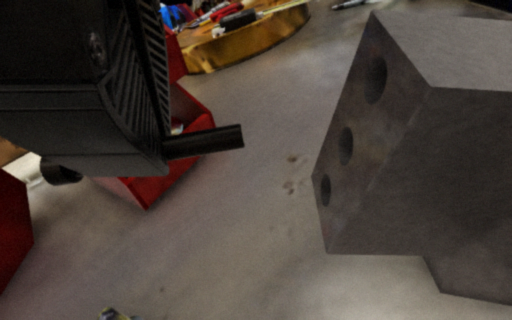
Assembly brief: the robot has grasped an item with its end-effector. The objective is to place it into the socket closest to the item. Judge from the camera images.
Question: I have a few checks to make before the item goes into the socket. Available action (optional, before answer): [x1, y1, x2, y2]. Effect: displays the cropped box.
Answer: [140, 0, 450, 310]
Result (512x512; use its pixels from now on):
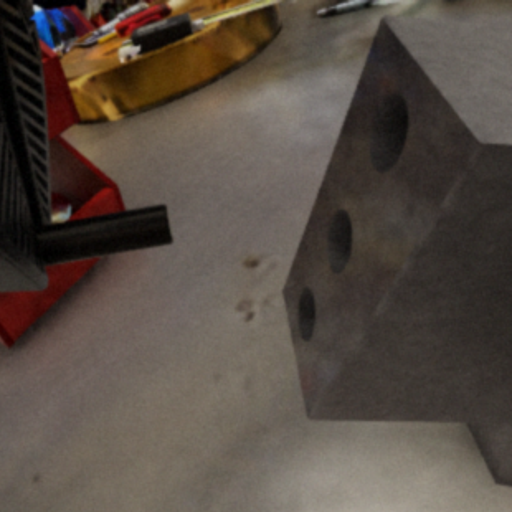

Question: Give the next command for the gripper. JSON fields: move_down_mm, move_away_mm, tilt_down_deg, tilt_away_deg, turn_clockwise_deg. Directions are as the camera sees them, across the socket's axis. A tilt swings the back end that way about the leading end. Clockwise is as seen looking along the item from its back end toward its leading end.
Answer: {"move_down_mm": 2.0, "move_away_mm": -3.7, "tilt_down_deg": -13, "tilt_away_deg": -7, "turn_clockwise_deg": 0}
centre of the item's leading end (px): [170, 223]
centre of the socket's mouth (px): [338, 241]
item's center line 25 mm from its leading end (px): [53, 244]
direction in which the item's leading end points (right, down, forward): [0.98, -0.17, -0.07]
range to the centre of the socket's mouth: 9.9 cm
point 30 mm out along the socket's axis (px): [191, 234]
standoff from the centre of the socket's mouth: 34.2 mm
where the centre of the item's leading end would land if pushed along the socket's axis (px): [332, 231]
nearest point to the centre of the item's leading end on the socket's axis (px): [170, 233]
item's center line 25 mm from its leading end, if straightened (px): [46, 217]
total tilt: 15 degrees
